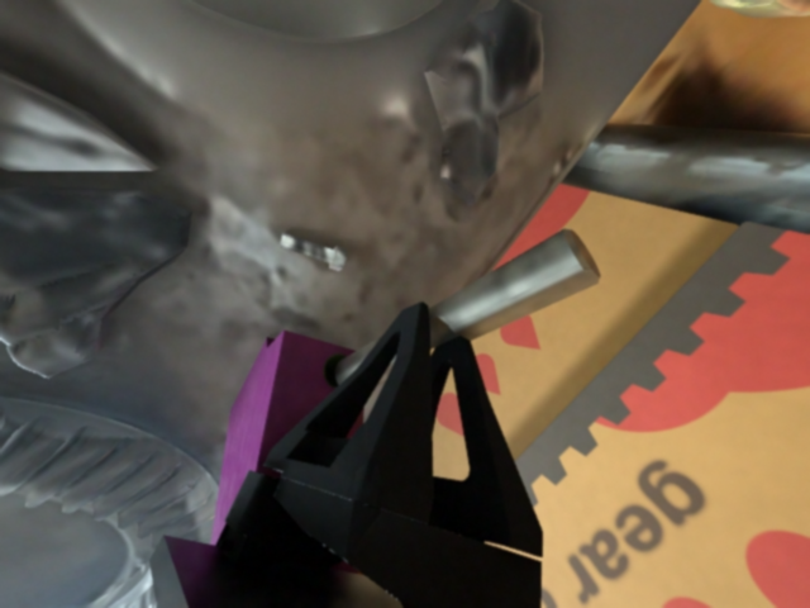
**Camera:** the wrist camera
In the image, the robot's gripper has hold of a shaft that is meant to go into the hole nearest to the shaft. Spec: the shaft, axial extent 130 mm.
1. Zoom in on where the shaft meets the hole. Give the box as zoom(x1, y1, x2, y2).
zoom(280, 300, 410, 430)
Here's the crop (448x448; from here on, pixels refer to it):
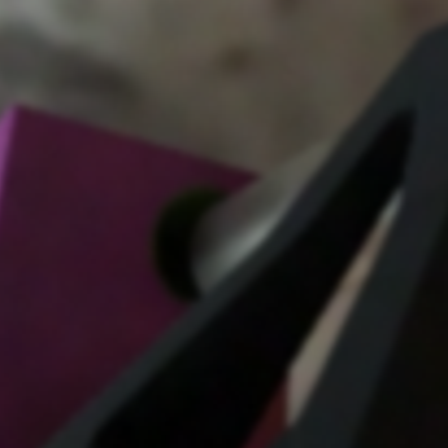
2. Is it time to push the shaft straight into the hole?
Not yet. Tilt the shaft's tail end 3° toward the top of the picture and 2° to the near side, pivoting on its leading end. Shift the shaft 4 mm toward the top of the picture and 2 mm to the near side. Then guide it straight in.
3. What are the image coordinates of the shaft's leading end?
(238, 263)
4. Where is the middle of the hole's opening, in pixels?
(213, 251)
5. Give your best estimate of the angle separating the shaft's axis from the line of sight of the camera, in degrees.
38
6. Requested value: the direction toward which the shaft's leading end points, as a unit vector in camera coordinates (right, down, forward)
[-0.67, 0.43, 0.60]
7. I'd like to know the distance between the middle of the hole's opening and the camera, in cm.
18.2 cm
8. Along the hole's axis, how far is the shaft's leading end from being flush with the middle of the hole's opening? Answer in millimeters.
1 mm
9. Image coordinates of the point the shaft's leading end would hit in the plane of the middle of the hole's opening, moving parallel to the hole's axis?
(234, 265)
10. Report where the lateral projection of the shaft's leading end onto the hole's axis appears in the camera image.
(217, 248)
